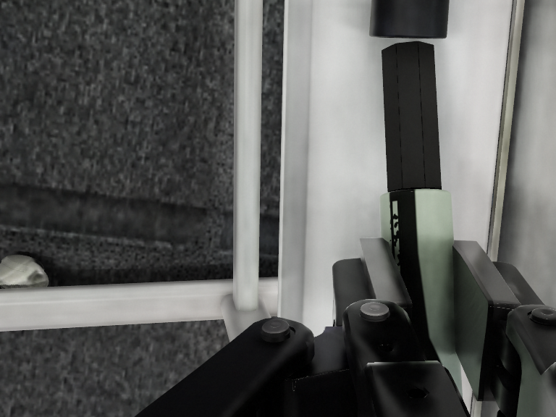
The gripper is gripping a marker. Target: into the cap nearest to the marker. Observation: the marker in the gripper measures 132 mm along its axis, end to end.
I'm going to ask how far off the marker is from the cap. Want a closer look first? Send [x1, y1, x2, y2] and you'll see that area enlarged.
[270, 0, 550, 280]
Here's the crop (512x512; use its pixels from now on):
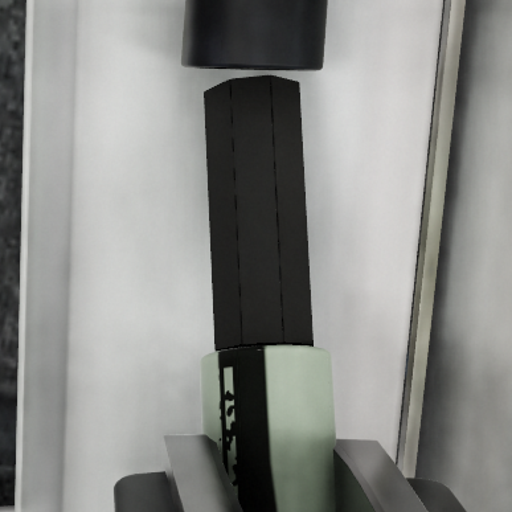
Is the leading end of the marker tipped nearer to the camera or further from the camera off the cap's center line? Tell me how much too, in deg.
21° further
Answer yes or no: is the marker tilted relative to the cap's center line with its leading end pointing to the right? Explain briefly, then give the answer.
Leading end at (251, 93)
50 mm back along its center line: (269, 454)
If it were straight, that would be at (226, 439)
The difference has a component of 40.9 px to the right
At about 7.23 px/mm, that's 40.9 / 7.23 = 5.7 mm
Its back end leans asin(5.7 / 50) = 7° that way, so its leading end points to the left
Answer: no
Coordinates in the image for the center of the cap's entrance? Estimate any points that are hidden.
(251, 68)
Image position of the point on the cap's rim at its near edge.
(251, 68)
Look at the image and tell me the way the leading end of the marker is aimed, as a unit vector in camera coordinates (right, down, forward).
[-0.02, -0.99, 0.13]
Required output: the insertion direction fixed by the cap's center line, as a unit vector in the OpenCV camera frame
[0.03, -0.97, -0.24]
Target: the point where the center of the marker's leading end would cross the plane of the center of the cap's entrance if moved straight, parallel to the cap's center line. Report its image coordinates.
(253, 69)
